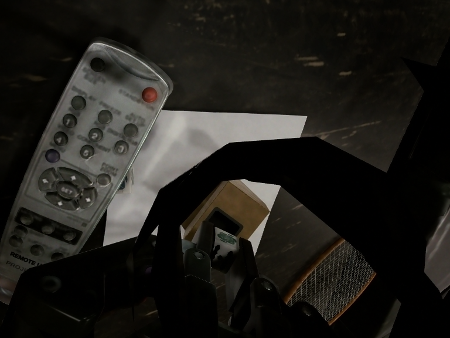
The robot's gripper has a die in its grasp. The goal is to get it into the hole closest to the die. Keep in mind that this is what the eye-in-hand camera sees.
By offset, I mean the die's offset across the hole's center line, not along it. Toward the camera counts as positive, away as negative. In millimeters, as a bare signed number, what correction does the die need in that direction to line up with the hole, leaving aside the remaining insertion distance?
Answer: -1.6
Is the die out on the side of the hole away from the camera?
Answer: No
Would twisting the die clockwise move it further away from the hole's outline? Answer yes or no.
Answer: No
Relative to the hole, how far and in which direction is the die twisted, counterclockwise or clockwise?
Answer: It's twisted 9° counterclockwise.
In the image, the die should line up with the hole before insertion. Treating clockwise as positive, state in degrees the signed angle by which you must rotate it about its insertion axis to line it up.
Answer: +9°
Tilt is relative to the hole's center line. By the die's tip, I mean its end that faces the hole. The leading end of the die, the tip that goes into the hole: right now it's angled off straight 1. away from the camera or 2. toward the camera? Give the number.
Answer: 2
